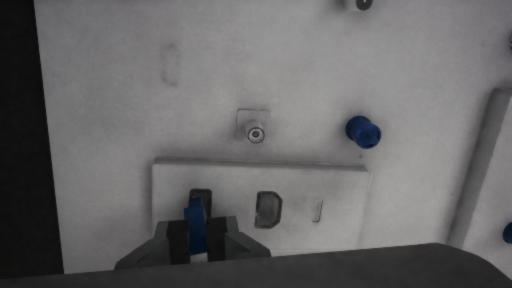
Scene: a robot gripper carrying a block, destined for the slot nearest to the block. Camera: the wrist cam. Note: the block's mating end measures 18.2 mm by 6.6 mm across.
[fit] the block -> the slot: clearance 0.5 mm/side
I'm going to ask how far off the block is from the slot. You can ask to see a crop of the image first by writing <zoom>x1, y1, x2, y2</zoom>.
<zoom>150, 150, 250, 250</zoom>
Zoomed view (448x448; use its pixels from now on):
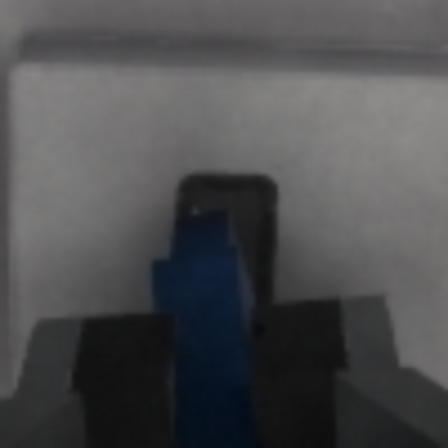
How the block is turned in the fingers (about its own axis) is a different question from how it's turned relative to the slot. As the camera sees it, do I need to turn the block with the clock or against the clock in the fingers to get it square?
with
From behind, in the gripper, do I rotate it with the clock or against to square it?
with
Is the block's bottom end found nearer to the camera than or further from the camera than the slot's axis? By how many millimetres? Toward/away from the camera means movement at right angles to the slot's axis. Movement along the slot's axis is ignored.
0.2 mm further
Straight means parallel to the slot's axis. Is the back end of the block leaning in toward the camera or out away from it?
away
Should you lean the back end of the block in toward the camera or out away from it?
toward
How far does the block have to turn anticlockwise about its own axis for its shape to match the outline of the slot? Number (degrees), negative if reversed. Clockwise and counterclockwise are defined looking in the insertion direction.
-15
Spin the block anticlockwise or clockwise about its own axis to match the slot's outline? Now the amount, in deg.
15 degrees clockwise
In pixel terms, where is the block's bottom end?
(219, 275)
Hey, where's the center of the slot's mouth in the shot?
(224, 264)
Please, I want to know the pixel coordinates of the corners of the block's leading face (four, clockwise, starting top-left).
(172, 219), (228, 206), (264, 329), (210, 341)
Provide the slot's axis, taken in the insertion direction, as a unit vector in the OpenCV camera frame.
[-0.11, -0.33, 0.94]
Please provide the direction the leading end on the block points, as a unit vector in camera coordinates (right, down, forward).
[-0.13, -0.42, 0.90]
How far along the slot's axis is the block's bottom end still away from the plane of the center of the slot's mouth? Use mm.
2.4 mm
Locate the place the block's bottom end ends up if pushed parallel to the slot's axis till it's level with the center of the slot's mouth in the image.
(220, 265)
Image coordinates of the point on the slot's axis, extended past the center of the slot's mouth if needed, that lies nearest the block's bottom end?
(223, 274)
